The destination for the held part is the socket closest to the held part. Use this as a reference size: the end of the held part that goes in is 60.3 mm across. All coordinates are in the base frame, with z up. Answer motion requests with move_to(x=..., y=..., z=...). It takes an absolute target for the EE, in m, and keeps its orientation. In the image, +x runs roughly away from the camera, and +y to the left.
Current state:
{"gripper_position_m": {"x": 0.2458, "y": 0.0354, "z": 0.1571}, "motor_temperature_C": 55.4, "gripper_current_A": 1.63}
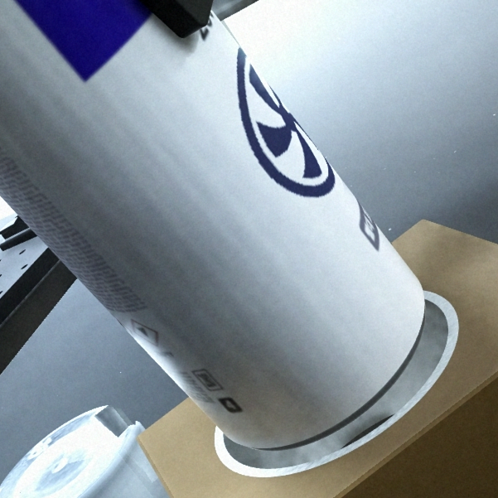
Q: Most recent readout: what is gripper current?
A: 1.63 A

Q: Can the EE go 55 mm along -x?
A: move_to(x=0.1908, y=0.0354, z=0.1571)
